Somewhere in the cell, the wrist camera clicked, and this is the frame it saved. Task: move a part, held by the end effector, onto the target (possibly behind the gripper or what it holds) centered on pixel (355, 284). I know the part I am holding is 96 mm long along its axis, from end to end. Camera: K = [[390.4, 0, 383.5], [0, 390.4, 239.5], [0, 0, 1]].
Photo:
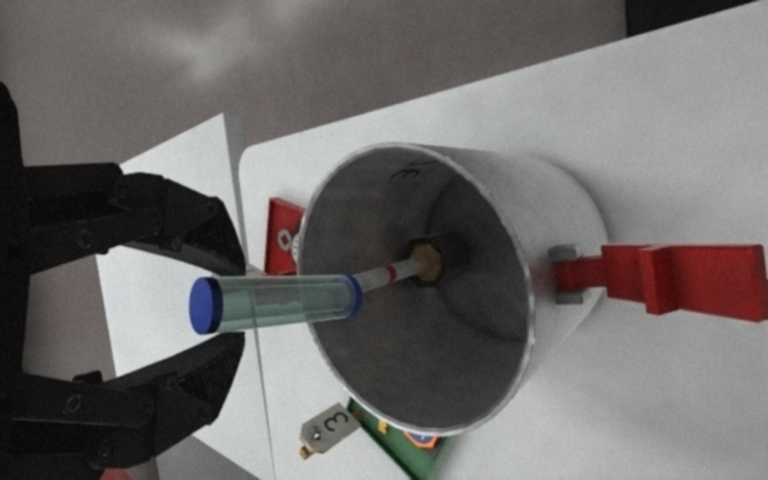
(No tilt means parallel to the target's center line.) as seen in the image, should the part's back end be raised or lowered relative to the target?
it should be lowered.
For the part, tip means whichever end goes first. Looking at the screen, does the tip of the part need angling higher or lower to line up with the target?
Higher
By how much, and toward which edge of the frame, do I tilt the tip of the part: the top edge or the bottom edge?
11° toward the top edge
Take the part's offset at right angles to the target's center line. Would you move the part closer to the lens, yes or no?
Yes
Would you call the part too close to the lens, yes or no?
No
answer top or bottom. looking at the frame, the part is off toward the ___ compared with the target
bottom
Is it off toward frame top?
No
